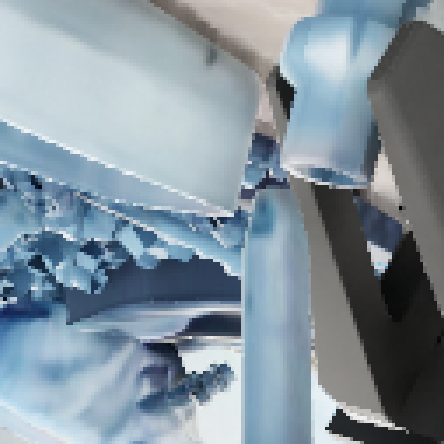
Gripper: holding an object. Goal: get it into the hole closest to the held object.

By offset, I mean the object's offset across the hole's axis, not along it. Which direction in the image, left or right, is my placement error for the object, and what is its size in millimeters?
Left, 7.0 mm
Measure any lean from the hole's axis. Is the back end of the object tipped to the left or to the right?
right
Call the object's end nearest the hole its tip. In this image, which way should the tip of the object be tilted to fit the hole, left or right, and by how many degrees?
Right, 13.5 degrees
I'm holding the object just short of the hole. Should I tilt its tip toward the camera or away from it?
Toward the camera.
